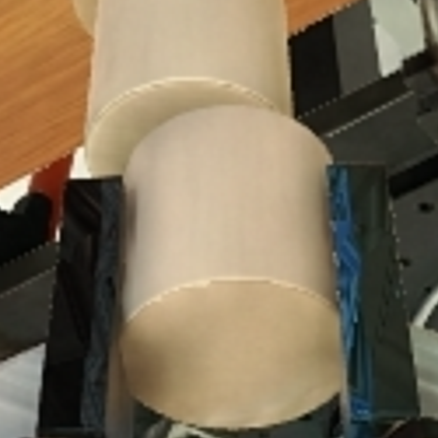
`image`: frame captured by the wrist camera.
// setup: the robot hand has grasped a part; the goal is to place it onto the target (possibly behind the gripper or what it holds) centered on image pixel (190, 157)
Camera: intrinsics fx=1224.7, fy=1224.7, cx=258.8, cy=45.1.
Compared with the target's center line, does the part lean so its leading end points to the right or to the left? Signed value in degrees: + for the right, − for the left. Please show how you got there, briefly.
Leading end at (230, 181)
20 mm back along its center line: (232, 296)
If it were straight, that would be at (233, 302)
The difference has a component of 1.0 px to the left
At about 8.07 px/mm, that's 1.0 / 8.07 = 0.1 mm
Its tail end leans asin(0.1 / 20) = 0° that way
Answer: 0

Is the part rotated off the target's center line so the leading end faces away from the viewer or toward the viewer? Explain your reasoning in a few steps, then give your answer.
If it were straight, the part would be seen about 48° from end-on
It's seen about 45° from end-on
Its tail end leans 48 - 45 = 3° toward the viewer, so its leading end points away from the viewer
Answer: Away

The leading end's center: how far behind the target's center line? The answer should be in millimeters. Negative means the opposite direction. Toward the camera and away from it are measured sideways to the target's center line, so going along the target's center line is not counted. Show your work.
Leading end at (230, 181), target at (190, 157)
Gap along the axis ≈ 1.5 mm
Pushed straight on, it lands at (230, 173)
Its miss has a component of 16.5 px away from the viewer
Scale that way ≈ 4.96 px/mm
Offset = 16.5 / 4.96 = 3.3 mm
Answer: +3.3
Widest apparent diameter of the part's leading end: 210 px
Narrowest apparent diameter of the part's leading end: 149 px
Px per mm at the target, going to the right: 7.4
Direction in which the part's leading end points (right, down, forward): [-0.03, -0.63, 0.78]
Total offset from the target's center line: 6.3 mm
